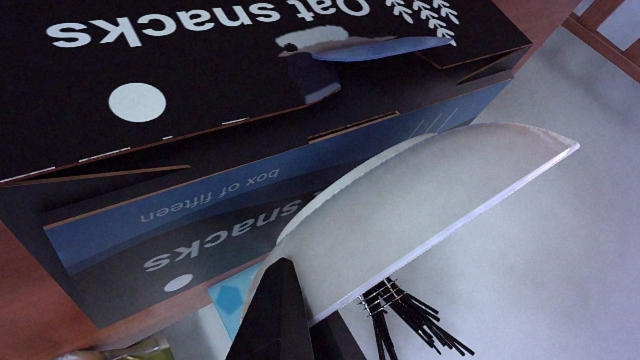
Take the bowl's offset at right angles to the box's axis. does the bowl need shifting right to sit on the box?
no
